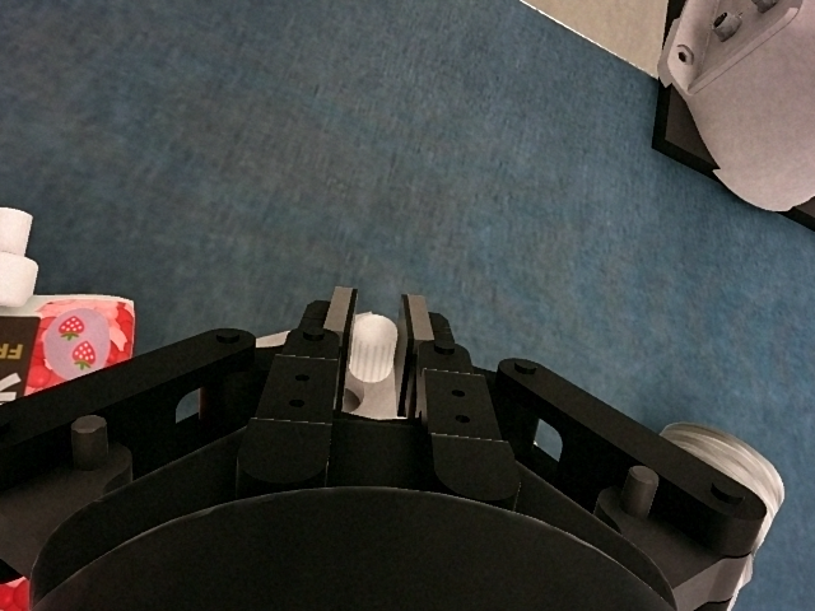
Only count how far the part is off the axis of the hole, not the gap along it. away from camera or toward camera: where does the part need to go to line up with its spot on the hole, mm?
away from camera, 1.3 mm

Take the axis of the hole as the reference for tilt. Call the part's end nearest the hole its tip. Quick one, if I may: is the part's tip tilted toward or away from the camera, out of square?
Toward

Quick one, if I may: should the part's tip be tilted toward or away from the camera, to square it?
Away

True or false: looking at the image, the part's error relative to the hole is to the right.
True
